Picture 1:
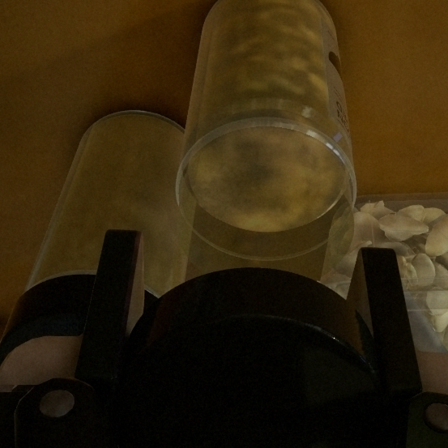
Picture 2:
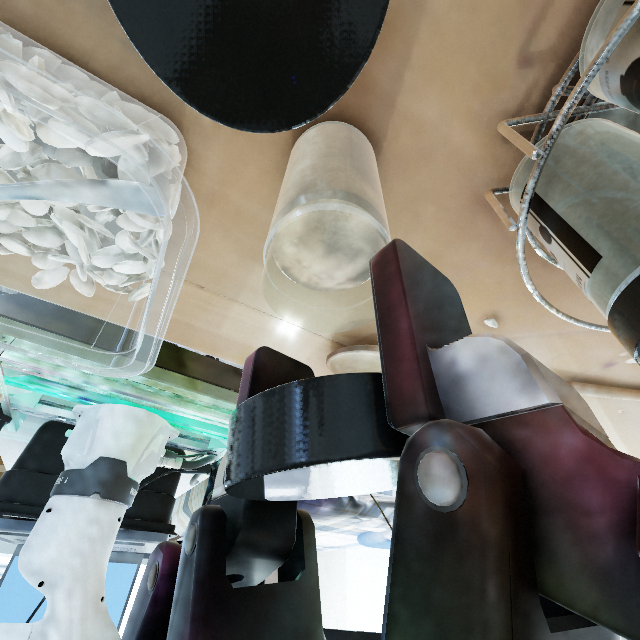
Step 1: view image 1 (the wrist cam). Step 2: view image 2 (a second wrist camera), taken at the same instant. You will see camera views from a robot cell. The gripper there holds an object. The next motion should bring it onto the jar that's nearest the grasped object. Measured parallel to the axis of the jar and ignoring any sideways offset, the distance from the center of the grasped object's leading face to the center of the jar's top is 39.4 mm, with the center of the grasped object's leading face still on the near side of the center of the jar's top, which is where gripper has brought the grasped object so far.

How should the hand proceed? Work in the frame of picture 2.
Tilt the object's rear end 7° left and 7° closer to the camera, pivoting on its leading end. Shift the object 3 mm left. Then slide it straight on.
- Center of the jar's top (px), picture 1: [265, 230]
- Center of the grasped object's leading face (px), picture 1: [251, 370]
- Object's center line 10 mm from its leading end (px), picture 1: [250, 413]
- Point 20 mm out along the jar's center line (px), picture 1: [263, 298]
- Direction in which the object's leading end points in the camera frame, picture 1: [-0.05, -0.43, 0.90]
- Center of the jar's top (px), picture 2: [326, 292]
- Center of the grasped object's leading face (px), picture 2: [337, 418]
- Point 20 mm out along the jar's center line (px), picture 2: [324, 345]
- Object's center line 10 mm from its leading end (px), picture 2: [343, 469]
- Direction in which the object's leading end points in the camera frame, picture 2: [-0.09, -0.81, 0.58]
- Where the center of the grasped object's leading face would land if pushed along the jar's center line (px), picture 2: [337, 293]
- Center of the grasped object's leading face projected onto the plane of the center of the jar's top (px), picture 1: [258, 220]

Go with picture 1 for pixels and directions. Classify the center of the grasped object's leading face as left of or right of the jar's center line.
Left

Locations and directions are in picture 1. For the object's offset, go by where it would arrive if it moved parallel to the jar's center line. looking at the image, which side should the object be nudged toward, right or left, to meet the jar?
right

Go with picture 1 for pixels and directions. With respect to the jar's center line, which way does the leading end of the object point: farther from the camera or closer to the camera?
Farther

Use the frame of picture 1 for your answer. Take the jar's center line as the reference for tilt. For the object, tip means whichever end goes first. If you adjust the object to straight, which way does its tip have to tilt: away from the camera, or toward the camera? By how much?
Toward the camera, 10 degrees
